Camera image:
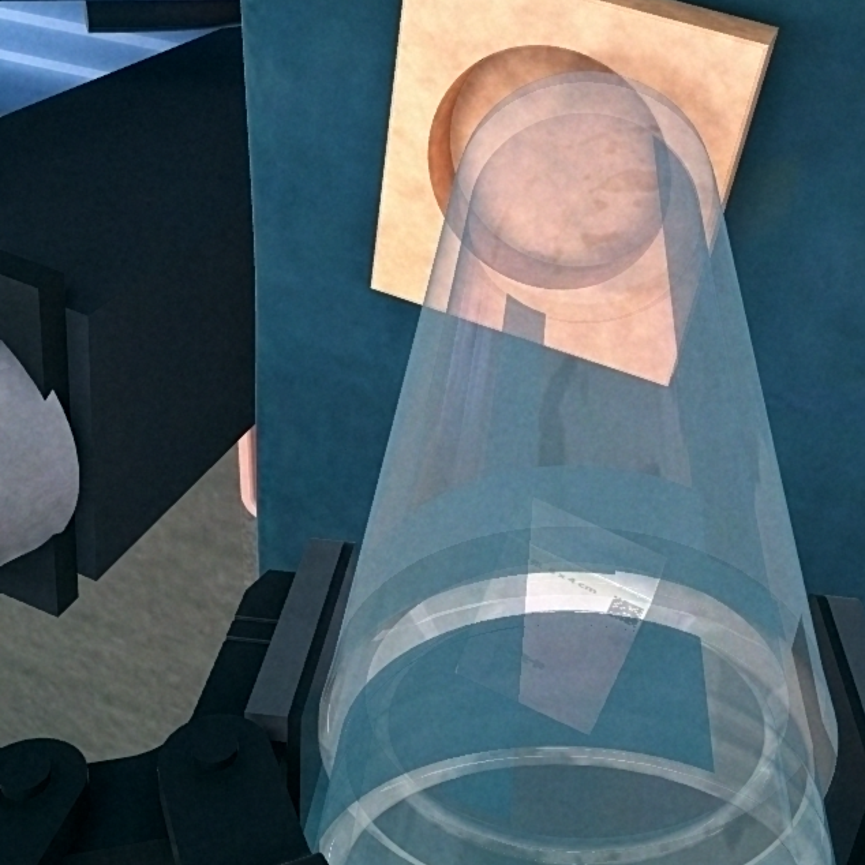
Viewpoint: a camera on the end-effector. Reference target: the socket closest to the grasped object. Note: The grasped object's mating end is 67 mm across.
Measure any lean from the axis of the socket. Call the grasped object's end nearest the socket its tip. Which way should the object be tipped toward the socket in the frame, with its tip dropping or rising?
dropping

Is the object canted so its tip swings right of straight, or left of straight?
Left

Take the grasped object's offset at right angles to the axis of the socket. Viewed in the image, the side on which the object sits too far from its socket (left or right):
Right

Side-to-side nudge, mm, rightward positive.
-14.2 mm

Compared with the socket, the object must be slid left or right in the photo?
Left
